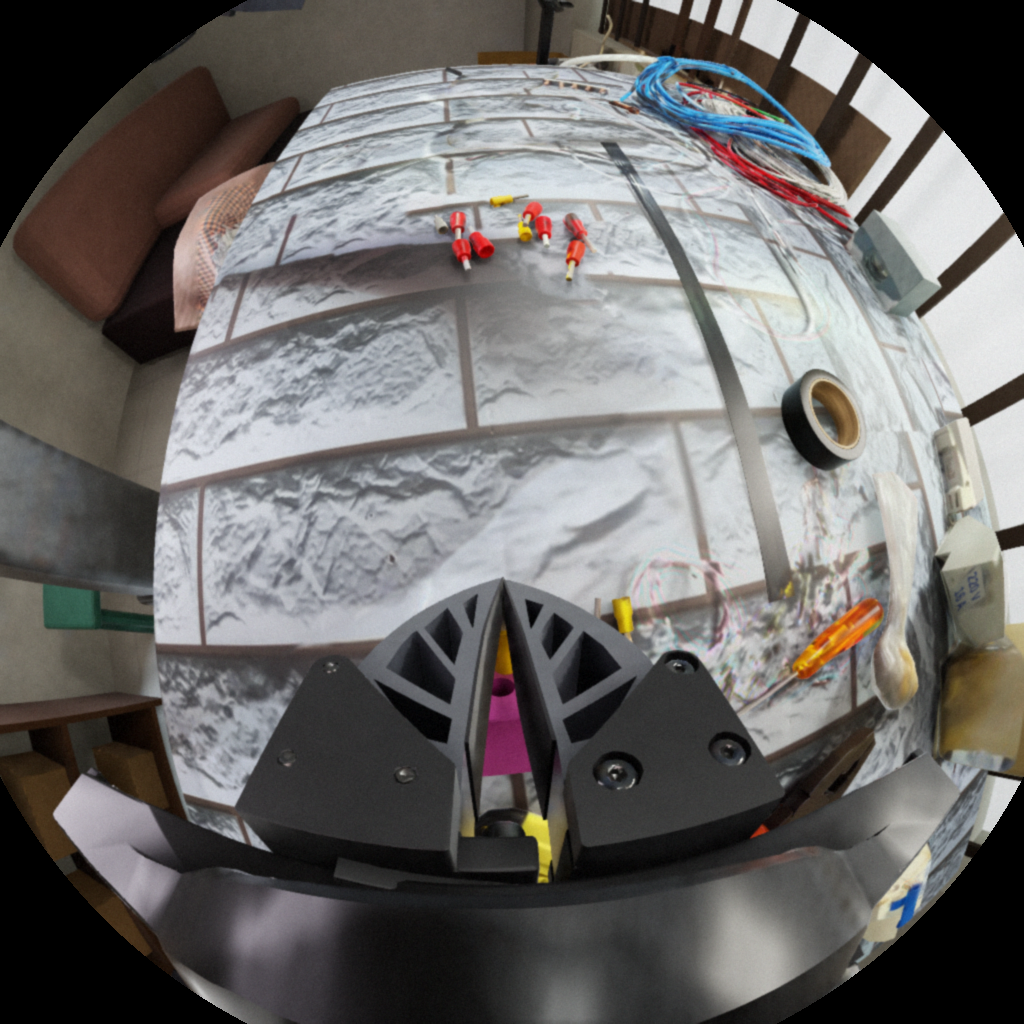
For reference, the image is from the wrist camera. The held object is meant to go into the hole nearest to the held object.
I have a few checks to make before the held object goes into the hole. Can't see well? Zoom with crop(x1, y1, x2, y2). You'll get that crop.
crop(460, 580, 610, 730)
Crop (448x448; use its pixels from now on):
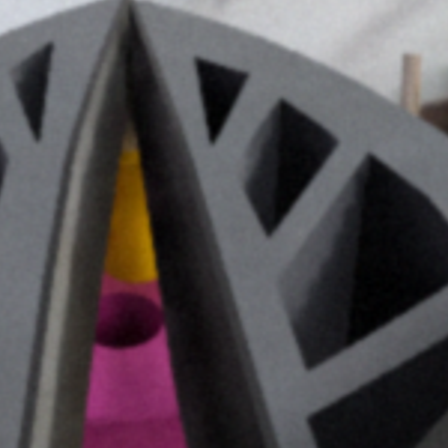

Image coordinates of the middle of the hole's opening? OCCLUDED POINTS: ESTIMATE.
(121, 320)

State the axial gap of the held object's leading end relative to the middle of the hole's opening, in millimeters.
0.8

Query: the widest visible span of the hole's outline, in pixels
86

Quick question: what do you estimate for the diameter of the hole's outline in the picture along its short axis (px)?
56

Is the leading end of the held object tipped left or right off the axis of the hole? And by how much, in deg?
0.6° right

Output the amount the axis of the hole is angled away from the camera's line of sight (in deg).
48.0

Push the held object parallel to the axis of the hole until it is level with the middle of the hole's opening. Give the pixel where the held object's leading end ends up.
(136, 266)

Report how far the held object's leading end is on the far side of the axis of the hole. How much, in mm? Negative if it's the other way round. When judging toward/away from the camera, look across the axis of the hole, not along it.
+8.9

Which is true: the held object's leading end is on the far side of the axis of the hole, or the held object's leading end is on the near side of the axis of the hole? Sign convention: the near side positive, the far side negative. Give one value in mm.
-8.9

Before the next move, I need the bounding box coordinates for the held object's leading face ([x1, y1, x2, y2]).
[100, 239, 173, 284]

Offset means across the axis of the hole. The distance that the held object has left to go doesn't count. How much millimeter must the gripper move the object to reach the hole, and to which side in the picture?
2.0 mm to the left

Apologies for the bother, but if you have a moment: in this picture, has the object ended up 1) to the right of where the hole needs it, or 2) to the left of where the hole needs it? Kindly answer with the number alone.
1

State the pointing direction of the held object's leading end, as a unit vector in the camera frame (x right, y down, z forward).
[0.04, 0.96, 0.29]

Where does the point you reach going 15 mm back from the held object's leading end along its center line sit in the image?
(130, 151)

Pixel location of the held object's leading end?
(136, 261)
